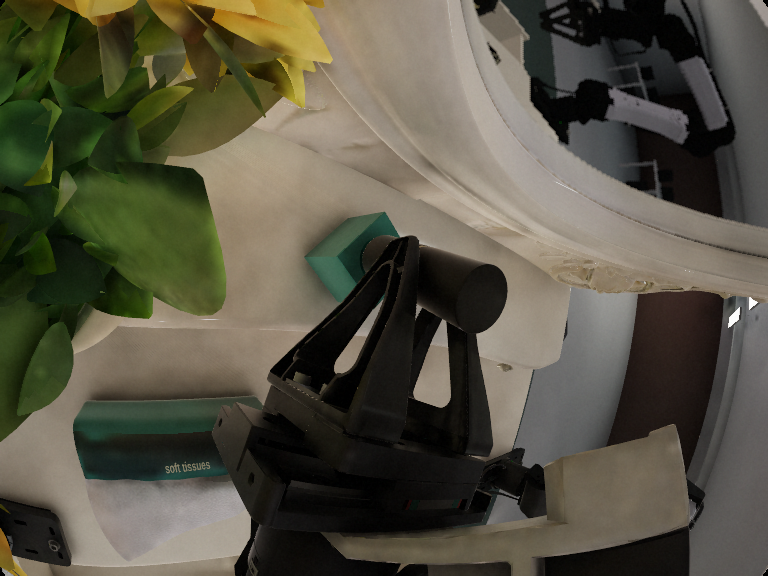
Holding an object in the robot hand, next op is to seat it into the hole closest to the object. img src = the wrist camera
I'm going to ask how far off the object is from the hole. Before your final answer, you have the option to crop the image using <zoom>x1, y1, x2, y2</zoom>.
<zoom>290, 110, 560, 380</zoom>
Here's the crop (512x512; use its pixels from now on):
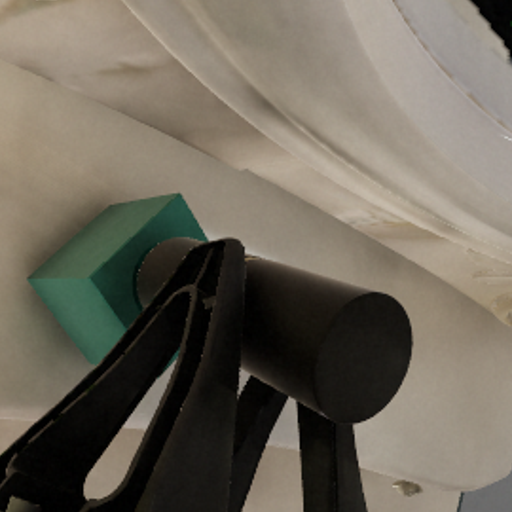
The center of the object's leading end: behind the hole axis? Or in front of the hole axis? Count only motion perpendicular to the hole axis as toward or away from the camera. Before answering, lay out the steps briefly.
Leading end at (177, 281), hole at (167, 284)
Gap along the axis ≈ 11.6 mm
Pushed straight in, it lands at (152, 281)
Its miss has a component of 15.4 px toward the viewer
Scale that way ≈ 2.77 px/mm
Offset = 15.4 / 2.77 = 5.6 mm
Final answer: in front
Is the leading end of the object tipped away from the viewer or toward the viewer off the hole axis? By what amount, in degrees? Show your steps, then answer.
Leading end at (177, 281)
50 mm back along its center line: (287, 326)
If it were straight, that would be at (322, 282)
The difference has a component of 28.3 px toward the viewer
At about 3.05 px/mm, that's 28.3 / 3.05 = 9.3 mm
Its rear end leans asin(9.3 / 50) = 11° that way, so its leading end points away from the viewer
Final answer: away, 11°
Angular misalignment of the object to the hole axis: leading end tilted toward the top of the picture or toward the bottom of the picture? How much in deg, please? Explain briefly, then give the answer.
Leading end at (177, 281)
50 mm back along its center line: (287, 326)
If it were straight, that would be at (322, 282)
The difference has a component of 43.8 px toward the bottom of the picture
At about 4.78 px/mm, that's 43.8 / 4.78 = 9.2 mm
Its rear end leans asin(9.2 / 50) = 11° that way, so its leading end points toward the top of the picture
Final answer: up, 11°
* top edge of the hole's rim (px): (168, 241)
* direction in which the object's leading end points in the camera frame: [-0.45, -0.26, 0.85]
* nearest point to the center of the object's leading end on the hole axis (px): (193, 284)
